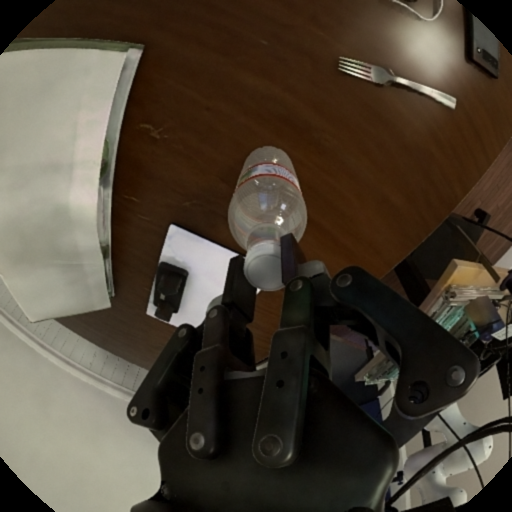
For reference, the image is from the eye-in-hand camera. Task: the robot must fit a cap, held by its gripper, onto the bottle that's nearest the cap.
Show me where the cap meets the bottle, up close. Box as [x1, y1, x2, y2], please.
[220, 200, 320, 300]
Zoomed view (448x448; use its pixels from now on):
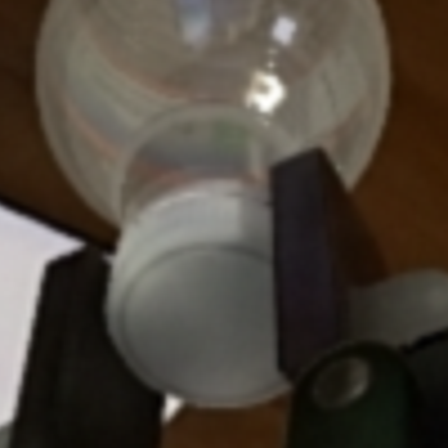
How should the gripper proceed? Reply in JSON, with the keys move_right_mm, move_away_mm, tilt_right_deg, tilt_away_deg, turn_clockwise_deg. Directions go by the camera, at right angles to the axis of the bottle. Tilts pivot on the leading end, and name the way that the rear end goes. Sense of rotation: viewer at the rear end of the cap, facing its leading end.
{"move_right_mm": -2.0, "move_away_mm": 0.3, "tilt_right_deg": 3, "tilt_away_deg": 6, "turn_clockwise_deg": 0}
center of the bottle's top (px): (208, 239)
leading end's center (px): (222, 274)
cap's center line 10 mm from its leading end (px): (217, 319)
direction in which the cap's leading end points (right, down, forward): [0.12, -0.53, 0.84]
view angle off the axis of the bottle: 38°
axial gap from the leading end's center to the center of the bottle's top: 8.0 mm
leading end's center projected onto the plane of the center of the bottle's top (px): (223, 237)
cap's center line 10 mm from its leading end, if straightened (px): (222, 326)
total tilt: 7°
